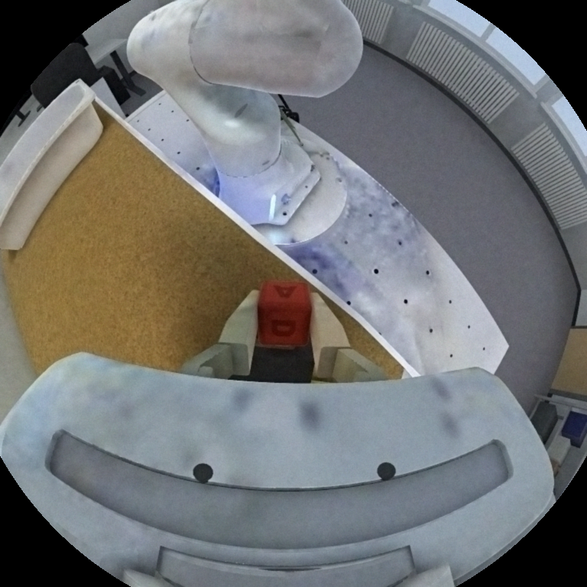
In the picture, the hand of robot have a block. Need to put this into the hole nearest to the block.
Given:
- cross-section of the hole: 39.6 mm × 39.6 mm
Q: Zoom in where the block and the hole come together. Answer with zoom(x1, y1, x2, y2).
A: zoom(200, 270, 340, 410)
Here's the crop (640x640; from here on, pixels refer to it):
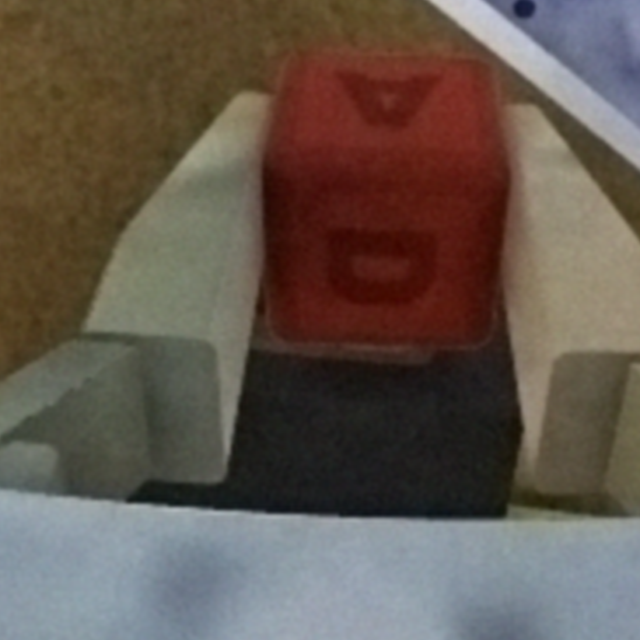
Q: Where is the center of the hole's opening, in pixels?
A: (308, 283)
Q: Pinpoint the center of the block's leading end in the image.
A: (380, 283)
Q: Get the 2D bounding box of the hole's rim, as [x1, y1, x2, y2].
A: [179, 222, 417, 354]
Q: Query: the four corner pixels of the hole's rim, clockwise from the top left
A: (220, 222), (417, 242), (415, 354), (179, 329)
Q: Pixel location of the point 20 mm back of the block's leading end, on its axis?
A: (384, 182)
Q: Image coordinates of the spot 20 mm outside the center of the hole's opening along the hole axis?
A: (315, 184)
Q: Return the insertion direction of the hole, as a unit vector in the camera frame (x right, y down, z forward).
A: [-0.11, 0.93, 0.35]
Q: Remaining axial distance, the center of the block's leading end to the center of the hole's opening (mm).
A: 11.8 mm
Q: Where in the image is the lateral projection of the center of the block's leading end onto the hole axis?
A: (312, 226)
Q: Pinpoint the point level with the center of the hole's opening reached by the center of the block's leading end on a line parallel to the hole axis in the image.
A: (374, 343)
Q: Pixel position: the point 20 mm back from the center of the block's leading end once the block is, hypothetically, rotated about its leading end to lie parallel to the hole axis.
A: (392, 172)
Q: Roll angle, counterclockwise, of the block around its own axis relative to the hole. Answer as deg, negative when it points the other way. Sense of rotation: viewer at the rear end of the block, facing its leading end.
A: 2
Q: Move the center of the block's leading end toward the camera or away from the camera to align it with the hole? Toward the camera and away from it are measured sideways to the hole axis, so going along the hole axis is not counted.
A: Away
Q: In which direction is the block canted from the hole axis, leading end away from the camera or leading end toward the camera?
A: Away
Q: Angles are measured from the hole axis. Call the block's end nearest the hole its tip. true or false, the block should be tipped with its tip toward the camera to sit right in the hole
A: true
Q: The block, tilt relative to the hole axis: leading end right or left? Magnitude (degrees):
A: 3° right
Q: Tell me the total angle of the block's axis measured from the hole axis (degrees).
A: 10
